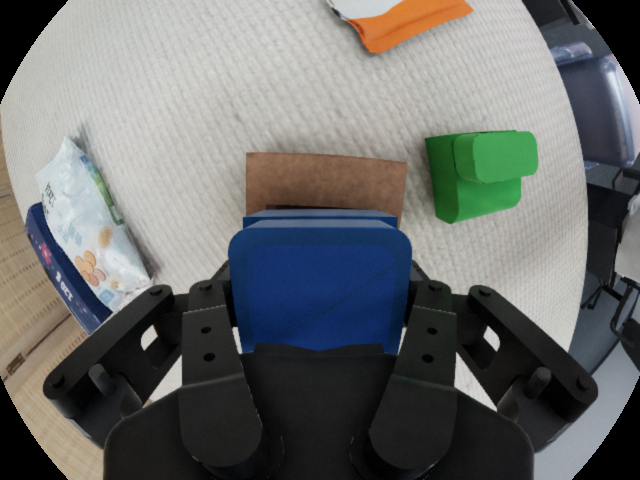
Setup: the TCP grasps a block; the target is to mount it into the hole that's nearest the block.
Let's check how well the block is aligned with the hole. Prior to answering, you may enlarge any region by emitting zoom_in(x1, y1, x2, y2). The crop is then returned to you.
zoom_in(180, 100, 450, 370)
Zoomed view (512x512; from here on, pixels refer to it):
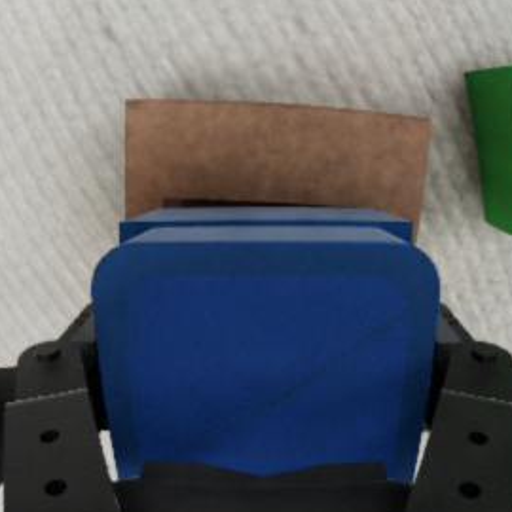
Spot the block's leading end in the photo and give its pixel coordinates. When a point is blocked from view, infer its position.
[265, 312]
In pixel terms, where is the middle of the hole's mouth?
[265, 303]
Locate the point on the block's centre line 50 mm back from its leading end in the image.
[265, 389]
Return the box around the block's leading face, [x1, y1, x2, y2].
[158, 208, 373, 402]
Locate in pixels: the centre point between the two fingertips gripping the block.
[266, 316]
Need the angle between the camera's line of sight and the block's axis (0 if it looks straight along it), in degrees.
18°
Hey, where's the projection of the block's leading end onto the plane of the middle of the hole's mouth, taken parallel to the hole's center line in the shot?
[265, 302]
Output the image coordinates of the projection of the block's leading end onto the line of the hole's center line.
[266, 313]
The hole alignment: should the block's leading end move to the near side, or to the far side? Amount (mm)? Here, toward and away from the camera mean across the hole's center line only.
Far side, 0.3 mm
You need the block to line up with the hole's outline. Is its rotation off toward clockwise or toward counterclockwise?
It's off toward counterclockwise.
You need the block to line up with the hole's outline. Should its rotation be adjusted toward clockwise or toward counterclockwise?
It should be adjusted toward clockwise.
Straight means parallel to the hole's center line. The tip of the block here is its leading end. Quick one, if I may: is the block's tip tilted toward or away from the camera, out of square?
Away
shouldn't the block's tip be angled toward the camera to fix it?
yes
